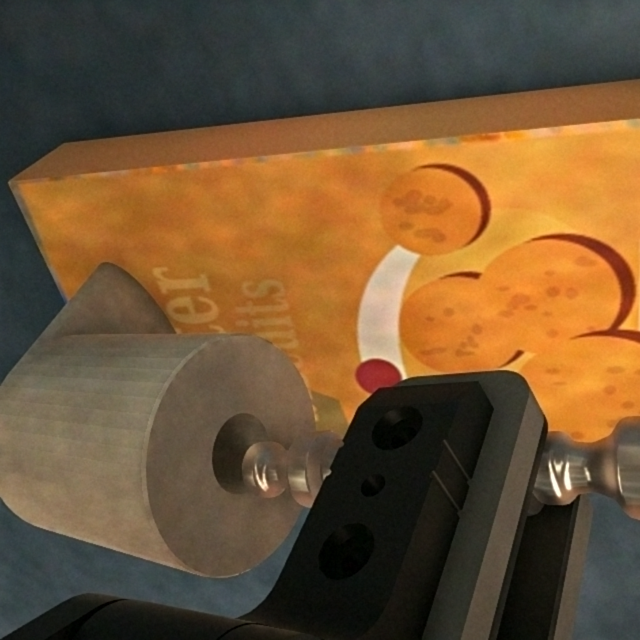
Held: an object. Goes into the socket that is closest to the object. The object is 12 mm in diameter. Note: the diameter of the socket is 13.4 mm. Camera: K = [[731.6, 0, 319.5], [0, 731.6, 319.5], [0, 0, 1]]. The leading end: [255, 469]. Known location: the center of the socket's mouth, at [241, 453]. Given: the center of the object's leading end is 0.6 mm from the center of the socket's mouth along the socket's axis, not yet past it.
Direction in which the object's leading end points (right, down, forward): [-0.78, 0.13, 0.61]
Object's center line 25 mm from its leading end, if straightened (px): [377, 488]

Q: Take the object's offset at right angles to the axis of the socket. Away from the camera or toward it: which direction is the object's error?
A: Away from the camera.

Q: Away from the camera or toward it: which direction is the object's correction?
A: Toward the camera.
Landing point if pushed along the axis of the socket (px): [253, 469]

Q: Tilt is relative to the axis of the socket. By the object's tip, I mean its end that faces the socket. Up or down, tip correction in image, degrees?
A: Up 6°

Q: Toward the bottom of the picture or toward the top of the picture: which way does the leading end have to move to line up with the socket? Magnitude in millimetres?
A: 2.3 mm up

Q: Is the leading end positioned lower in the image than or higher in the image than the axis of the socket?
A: Lower
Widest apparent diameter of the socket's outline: 82 px
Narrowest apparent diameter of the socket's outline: 56 px
